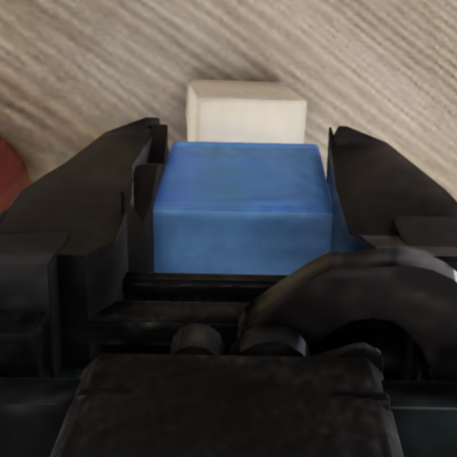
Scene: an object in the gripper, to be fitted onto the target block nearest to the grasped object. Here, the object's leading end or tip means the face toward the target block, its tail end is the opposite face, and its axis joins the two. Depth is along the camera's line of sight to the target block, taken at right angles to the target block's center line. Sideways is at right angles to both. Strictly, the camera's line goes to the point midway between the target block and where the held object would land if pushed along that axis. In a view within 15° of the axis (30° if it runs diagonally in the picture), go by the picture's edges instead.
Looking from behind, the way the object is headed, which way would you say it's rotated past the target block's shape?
Counterclockwise.
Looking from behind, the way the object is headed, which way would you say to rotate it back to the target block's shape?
Clockwise.
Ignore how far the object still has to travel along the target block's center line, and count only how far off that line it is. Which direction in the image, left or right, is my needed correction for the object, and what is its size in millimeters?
Right, 6.3 mm
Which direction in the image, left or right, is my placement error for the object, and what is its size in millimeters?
Left, 6.3 mm
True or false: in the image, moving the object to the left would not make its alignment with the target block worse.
False
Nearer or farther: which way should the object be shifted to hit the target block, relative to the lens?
Farther
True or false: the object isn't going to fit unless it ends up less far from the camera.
False
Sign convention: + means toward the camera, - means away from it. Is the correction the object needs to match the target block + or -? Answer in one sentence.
The correction is -.
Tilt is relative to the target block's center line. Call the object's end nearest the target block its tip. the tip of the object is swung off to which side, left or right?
right
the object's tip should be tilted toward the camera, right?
no
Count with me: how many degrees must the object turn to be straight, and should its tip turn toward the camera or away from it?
3 degrees, away from the camera.
